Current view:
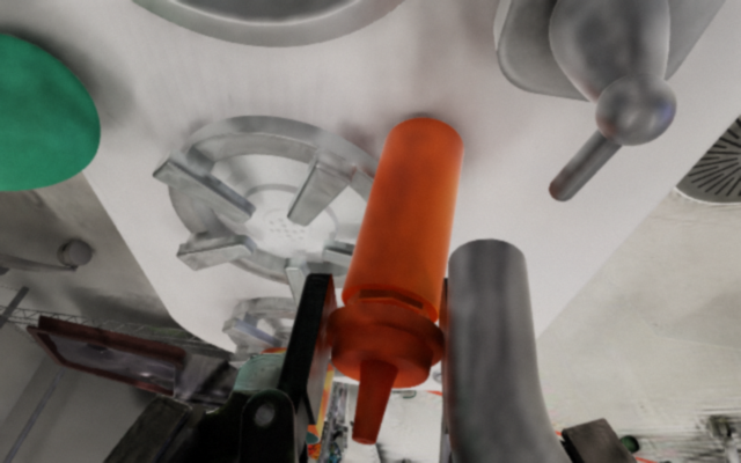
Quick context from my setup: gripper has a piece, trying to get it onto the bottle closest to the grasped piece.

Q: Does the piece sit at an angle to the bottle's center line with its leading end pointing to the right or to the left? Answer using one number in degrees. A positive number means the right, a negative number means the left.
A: -1

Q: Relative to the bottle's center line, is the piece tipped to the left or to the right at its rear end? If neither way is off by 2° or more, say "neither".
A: neither

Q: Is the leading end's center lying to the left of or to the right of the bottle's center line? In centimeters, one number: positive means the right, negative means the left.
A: 0.0

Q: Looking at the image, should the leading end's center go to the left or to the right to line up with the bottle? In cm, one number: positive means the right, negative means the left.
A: 0.0

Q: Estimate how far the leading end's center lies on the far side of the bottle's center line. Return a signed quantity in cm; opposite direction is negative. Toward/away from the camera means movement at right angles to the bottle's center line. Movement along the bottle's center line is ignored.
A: -1.8

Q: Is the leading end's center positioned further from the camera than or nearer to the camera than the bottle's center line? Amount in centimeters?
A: Nearer, 1.8 cm
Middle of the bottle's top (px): (386, 318)
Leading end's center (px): (385, 331)
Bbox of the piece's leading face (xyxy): [327, 300, 445, 357]
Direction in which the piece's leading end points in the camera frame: [0.15, -0.77, 0.62]
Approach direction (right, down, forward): [0.16, -0.78, 0.61]
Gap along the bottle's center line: 1.3 cm
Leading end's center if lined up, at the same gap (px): (381, 355)
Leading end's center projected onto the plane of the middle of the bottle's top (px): (391, 292)
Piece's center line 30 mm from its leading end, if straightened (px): (369, 439)
